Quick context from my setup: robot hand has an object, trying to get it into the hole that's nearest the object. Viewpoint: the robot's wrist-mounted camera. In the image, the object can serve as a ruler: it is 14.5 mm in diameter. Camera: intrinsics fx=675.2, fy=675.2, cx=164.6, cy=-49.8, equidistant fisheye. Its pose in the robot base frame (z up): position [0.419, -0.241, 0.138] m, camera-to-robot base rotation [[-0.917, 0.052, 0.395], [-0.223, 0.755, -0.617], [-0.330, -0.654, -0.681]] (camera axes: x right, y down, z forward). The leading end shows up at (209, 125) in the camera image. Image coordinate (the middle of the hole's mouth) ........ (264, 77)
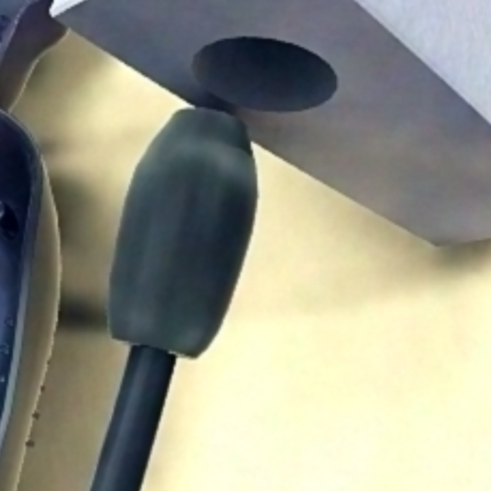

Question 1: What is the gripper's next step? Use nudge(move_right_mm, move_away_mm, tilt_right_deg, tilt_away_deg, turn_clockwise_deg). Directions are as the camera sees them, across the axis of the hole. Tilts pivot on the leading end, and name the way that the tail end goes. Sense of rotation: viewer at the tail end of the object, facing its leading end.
nudge(4.9, -10.5, 0, -1, 0)
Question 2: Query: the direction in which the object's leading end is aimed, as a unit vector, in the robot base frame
[-0.01, -1.00, 0.02]
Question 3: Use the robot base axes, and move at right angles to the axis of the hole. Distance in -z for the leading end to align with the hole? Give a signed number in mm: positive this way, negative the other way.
-8.3
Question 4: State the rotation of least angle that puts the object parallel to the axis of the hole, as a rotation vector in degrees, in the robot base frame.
[1, 0, 1]
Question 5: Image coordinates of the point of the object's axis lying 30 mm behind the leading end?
(149, 377)
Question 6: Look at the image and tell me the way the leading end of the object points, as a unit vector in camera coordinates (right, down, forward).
[0.23, -0.77, 0.60]
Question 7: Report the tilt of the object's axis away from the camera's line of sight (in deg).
67 degrees
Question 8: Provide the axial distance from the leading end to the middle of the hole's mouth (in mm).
1.7 mm
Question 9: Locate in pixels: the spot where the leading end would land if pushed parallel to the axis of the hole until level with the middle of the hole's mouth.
(212, 112)
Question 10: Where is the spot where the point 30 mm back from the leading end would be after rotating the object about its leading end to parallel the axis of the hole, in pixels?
(150, 377)
